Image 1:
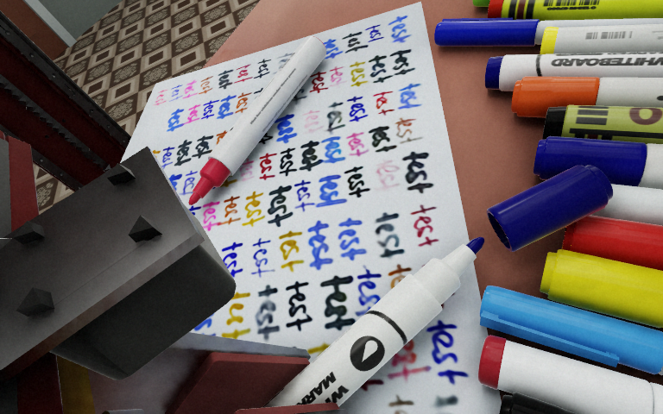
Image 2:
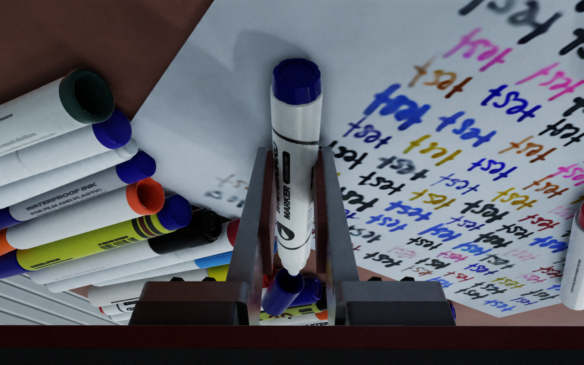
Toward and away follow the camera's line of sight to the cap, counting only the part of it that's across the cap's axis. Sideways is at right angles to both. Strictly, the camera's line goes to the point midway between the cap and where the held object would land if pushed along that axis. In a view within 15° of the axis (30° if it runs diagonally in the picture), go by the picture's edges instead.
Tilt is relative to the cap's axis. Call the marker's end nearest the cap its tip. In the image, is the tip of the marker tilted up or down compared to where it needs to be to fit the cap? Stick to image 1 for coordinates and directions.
up
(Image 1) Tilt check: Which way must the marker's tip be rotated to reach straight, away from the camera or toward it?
The tip must be rotated 9° toward the camera.
